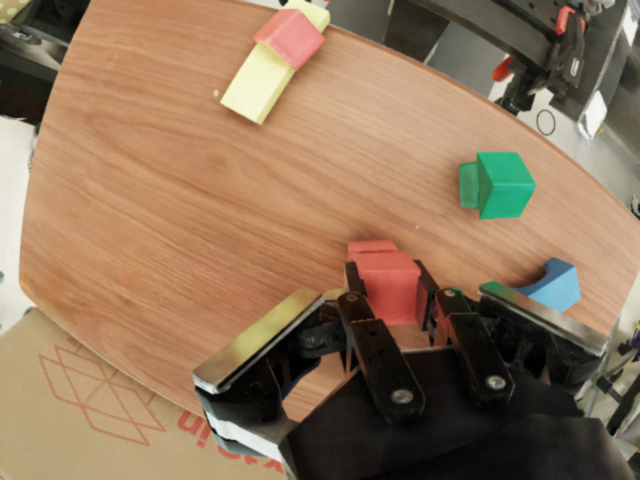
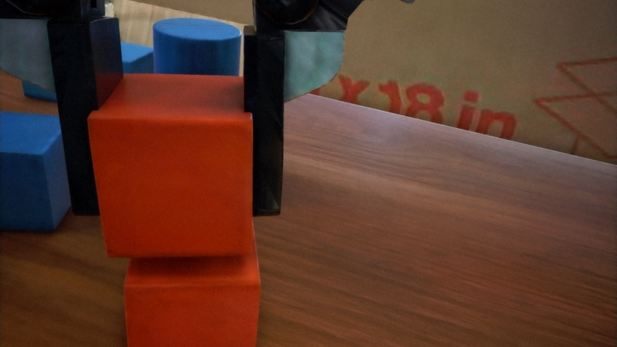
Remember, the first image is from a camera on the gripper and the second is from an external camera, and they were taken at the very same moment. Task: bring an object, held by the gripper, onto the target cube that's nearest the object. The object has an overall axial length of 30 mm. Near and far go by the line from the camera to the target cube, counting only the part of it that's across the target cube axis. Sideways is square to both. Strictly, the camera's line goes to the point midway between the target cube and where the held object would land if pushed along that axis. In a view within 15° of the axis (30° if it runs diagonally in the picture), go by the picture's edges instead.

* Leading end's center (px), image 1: (379, 277)
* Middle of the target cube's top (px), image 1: (374, 275)
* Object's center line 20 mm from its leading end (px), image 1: (385, 290)
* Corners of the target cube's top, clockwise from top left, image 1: (348, 251), (398, 248), (399, 297), (351, 300)
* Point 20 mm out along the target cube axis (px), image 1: (378, 285)
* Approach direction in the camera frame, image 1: [0.07, -0.18, 0.98]
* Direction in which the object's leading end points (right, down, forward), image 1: [0.01, -0.22, 0.98]
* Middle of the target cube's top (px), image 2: (196, 242)
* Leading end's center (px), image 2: (187, 220)
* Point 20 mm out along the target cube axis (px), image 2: (197, 169)
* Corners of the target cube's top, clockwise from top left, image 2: (140, 207), (252, 208), (261, 284), (122, 287)
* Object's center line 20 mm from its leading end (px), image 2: (183, 140)
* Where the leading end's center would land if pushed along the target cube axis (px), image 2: (187, 244)
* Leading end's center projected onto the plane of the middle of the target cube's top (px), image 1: (377, 273)

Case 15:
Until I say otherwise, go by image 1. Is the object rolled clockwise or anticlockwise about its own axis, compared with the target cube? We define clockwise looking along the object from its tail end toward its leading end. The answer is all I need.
Clockwise

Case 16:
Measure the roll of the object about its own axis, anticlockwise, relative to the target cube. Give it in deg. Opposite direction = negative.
-3

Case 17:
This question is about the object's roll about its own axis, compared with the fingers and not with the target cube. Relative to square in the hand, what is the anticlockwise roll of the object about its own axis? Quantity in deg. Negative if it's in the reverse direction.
0

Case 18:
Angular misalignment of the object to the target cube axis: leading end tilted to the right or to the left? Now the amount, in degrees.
2° left

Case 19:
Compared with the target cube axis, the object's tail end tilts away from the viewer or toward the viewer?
Away
